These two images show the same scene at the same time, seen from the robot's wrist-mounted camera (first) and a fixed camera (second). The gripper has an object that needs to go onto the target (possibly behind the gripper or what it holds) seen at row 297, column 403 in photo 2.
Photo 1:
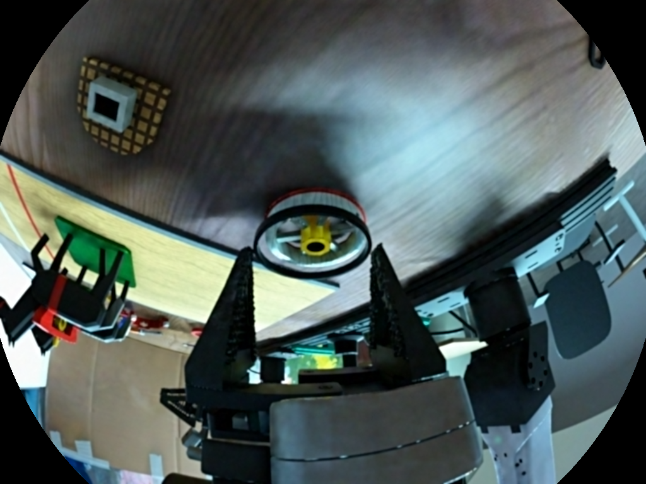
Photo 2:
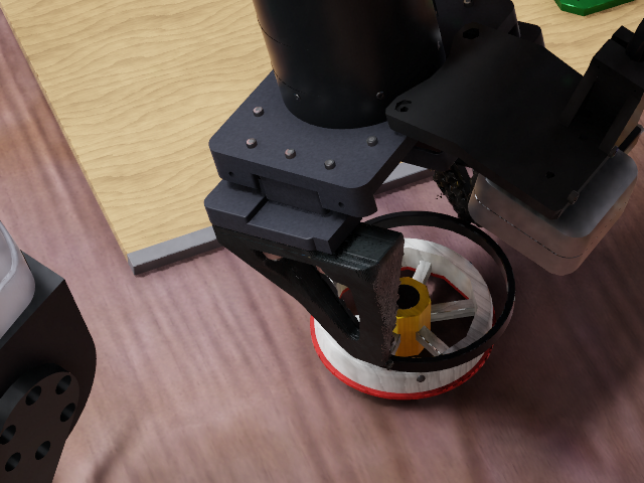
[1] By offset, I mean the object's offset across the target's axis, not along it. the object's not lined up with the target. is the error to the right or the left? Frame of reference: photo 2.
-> to the right
